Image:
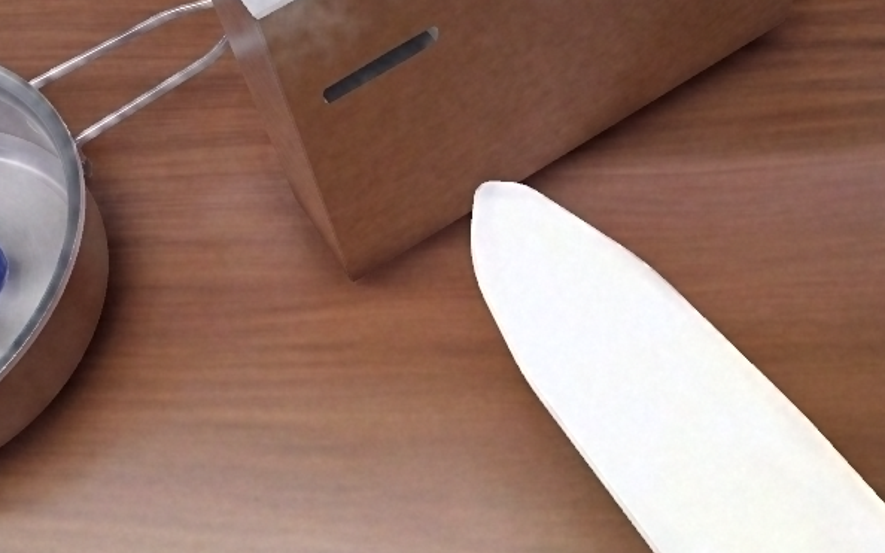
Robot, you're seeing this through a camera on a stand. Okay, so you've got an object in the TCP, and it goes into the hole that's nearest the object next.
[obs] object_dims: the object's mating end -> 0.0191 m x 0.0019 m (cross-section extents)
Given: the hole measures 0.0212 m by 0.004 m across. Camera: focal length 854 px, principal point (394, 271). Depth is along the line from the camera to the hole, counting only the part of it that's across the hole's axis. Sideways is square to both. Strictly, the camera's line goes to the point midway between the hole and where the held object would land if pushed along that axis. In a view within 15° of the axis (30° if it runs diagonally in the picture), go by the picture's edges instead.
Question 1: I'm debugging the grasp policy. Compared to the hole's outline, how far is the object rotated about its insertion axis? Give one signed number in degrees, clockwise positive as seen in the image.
-3°

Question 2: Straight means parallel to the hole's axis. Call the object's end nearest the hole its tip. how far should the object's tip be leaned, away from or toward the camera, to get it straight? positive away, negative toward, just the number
+6°

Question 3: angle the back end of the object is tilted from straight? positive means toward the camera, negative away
-6°

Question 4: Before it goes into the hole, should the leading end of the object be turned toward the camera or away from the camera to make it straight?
away
